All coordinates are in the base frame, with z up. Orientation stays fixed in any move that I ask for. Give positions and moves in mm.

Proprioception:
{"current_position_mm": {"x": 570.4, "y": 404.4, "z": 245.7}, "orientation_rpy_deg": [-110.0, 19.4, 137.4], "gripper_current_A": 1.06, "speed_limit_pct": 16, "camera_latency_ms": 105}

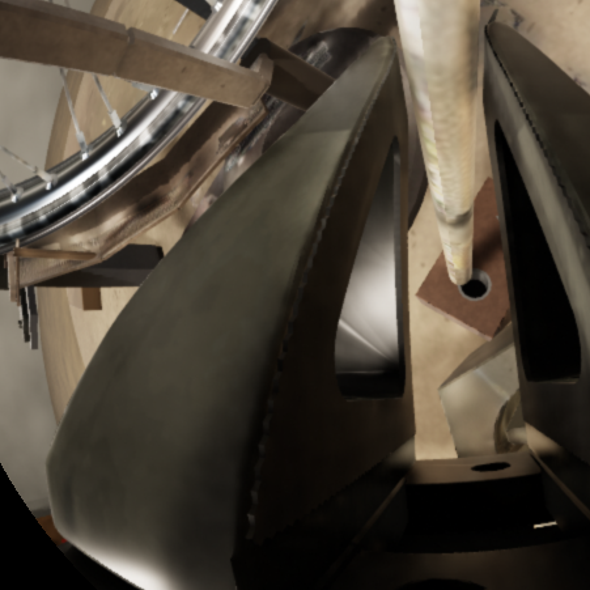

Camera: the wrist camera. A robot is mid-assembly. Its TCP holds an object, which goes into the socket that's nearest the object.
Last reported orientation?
[-110.0, 19.4, 137.4]
